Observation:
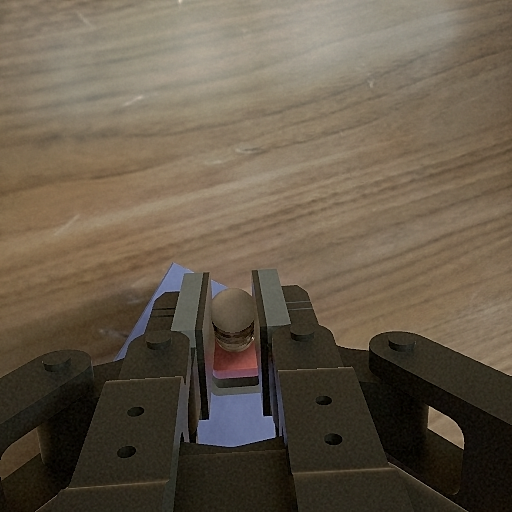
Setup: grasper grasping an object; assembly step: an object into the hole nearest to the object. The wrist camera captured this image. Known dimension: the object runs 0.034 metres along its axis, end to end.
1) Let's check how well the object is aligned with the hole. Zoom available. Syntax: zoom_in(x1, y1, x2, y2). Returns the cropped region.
zoom_in(160, 280, 330, 450)
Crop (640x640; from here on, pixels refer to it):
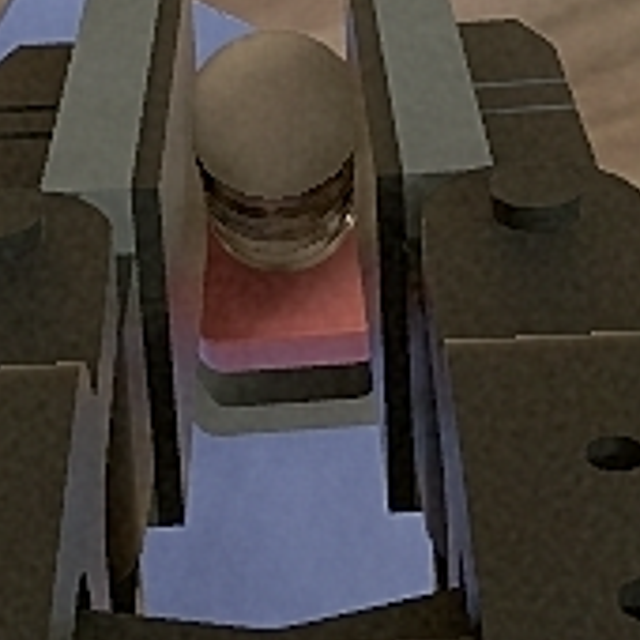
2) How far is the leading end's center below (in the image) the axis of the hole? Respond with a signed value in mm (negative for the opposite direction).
1.9
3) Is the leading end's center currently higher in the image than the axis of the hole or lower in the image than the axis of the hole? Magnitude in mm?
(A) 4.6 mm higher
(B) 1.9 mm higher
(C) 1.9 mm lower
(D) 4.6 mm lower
C
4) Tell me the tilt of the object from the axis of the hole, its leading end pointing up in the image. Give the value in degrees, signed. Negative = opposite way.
1
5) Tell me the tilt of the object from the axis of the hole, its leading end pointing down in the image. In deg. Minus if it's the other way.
-1
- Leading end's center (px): (284, 236)
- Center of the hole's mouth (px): (286, 274)
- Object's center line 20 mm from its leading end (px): (278, 165)
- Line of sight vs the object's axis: 15 degrees
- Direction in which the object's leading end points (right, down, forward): [-0.01, 0.40, 0.92]
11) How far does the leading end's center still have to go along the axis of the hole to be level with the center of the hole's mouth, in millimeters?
Can't tell exactly from nearly end-on: probably 16 to 38 mm. A look from the side would settle it.
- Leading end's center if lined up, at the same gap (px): (279, 214)
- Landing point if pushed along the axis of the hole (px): (290, 294)
